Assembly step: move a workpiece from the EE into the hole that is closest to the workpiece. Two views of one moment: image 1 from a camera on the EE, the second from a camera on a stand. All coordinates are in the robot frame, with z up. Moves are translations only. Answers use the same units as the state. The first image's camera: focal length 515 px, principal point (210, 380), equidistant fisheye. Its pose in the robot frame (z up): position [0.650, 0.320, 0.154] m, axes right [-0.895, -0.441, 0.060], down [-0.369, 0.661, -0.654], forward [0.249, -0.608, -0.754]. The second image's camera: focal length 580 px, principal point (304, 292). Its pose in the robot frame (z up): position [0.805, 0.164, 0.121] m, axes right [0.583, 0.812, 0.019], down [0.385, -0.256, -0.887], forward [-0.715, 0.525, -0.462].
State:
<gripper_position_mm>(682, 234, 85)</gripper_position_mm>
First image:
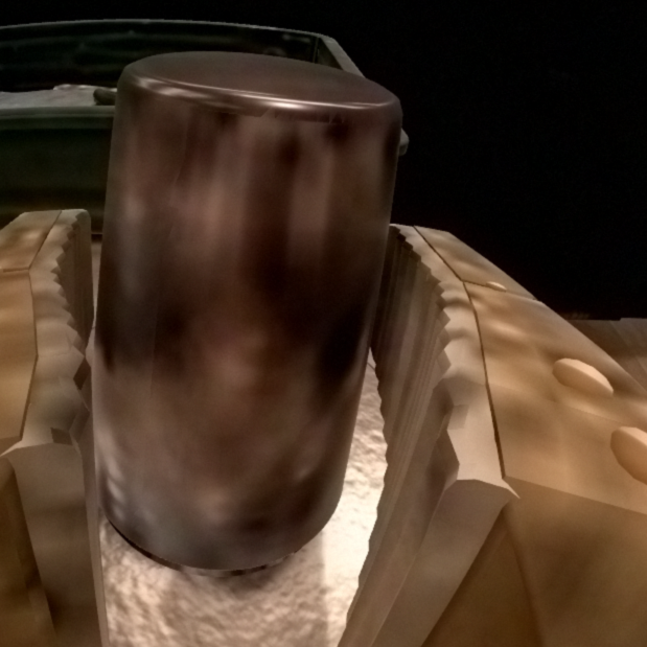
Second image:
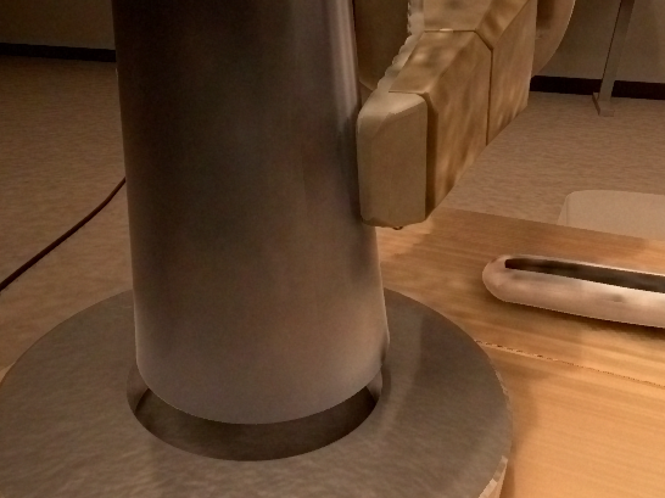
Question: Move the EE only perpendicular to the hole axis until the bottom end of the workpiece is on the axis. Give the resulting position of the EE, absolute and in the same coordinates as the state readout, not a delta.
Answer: (684, 230, 85)

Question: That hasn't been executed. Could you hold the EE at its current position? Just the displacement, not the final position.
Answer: (0, 0, 0)
